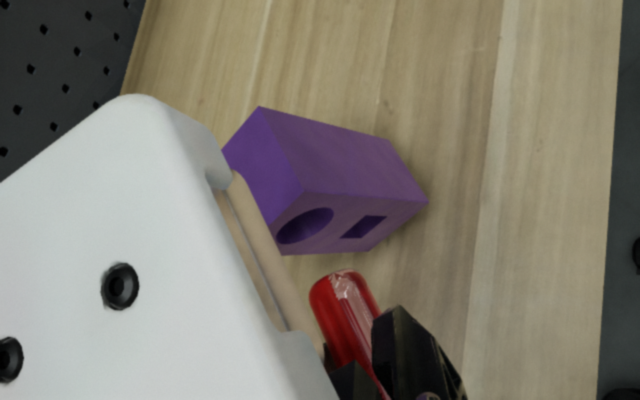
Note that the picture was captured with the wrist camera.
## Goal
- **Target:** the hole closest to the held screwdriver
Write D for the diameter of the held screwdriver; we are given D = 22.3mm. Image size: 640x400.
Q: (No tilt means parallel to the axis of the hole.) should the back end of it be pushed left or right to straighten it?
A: right
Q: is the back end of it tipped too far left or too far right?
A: left
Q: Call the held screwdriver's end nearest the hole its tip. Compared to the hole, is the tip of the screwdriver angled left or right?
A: Right.
